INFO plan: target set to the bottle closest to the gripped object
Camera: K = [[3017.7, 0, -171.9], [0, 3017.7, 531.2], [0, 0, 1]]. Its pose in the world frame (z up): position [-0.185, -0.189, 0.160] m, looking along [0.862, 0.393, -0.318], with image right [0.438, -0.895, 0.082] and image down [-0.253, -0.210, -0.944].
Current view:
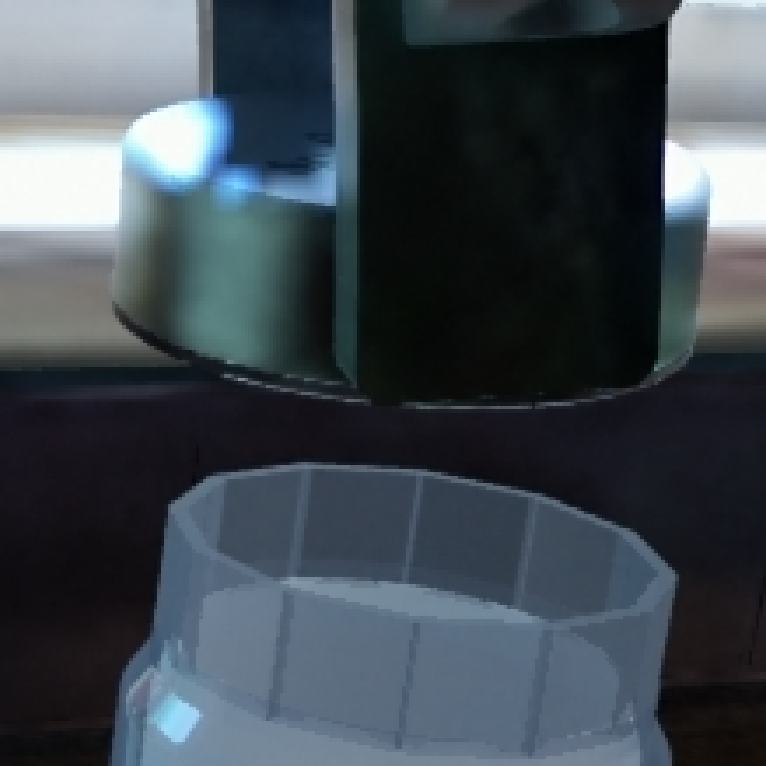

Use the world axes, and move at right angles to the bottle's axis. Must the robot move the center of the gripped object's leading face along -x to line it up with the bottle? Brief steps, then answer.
Move right ≈ 4.2 mm, along [0.23, -0.97, 0.00]
Move farther from the camera ≈ -7.3 mm, along [0.97, 0.23, 0.00]
x: 4.2 × 0.23 + -7.3 × 0.97 = -6.1 mm
So: yes
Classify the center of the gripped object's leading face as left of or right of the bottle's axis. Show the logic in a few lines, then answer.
Leading end at x=397, y=322, bottle at x=420, y=540
Gap along the axis ≈ 15.1 mm
Pushed straight on, it lands at x=370, y=505
Its miss has a component of 54.1 px left
Scale that way ≈ 12.99 px/mm
Offset = 54.1 / 12.99 = 4.2 mm
So: left
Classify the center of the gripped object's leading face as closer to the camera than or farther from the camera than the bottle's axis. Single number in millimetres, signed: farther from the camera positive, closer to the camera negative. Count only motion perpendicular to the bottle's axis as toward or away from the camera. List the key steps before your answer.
Leading end at x=397, y=322, bottle at x=420, y=540
Gap along the axis ≈ 15.1 mm
Pushed straight on, it lands at x=370, y=505
Its miss has a component of 27.5 px farther from the camera
Scale that way ≈ 3.77 px/mm
Offset = 27.5 / 3.77 = 7.3 mm
So: 7.3
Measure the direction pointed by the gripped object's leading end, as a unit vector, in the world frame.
[0.05, -0.03, -1.00]
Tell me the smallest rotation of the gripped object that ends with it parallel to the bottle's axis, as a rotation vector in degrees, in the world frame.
[2, 3, 0]
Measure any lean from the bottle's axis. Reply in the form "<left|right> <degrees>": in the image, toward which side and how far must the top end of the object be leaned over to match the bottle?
right 3
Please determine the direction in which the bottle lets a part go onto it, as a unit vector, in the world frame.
[0.00, 0.00, -1.00]
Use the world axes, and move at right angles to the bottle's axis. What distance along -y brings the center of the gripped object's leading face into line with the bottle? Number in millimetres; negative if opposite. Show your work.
Move right ≈ 4.2 mm, along [0.23, -0.97, 0.00]
Move farther from the camera ≈ -7.3 mm, along [0.97, 0.23, 0.00]
y: 4.2 × -0.97 + -7.3 × 0.23 = -5.8 mm
So: 5.8
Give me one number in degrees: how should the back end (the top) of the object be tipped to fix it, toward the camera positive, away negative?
-2°
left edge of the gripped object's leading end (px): x=112, y=297
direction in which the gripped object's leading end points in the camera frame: [-0.03, 0.94, 0.35]
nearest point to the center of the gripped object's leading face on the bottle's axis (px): x=448, y=351
